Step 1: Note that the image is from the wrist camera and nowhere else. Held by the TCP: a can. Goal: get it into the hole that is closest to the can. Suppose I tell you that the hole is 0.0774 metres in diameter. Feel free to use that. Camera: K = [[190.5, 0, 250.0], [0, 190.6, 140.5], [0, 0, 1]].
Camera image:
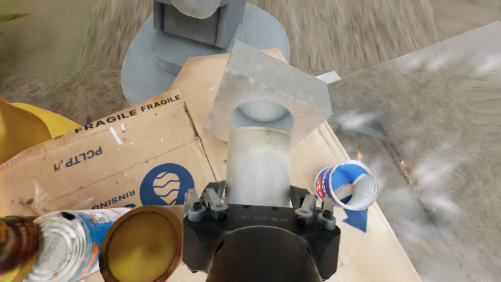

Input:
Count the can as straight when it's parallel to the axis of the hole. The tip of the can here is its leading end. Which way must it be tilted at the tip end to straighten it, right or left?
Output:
right
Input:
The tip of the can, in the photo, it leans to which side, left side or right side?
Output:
left
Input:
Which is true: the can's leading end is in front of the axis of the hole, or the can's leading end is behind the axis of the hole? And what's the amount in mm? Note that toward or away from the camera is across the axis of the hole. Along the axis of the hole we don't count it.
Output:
3.1 mm behind
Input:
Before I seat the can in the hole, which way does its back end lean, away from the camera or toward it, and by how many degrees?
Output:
Away from the camera, by 24.7 degrees.
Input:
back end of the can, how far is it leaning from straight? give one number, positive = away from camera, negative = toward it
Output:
+24.7°
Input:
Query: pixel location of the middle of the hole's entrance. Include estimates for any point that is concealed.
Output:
[261, 123]
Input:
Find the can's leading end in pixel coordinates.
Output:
[259, 135]
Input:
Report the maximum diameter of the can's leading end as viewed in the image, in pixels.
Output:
64
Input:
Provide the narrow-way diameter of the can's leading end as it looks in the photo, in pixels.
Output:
15
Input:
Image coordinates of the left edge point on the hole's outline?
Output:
[230, 120]
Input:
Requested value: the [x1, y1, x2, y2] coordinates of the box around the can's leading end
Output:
[228, 126, 291, 141]
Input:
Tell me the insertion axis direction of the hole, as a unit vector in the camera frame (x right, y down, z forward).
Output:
[0.11, -0.80, 0.59]
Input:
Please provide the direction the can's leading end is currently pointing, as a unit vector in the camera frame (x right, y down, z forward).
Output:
[0.07, -0.98, 0.20]
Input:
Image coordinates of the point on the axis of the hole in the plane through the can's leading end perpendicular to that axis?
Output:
[260, 133]
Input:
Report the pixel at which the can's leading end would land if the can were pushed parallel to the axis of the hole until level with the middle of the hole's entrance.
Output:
[260, 125]
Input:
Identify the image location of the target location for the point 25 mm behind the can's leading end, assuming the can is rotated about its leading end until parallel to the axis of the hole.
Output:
[257, 152]
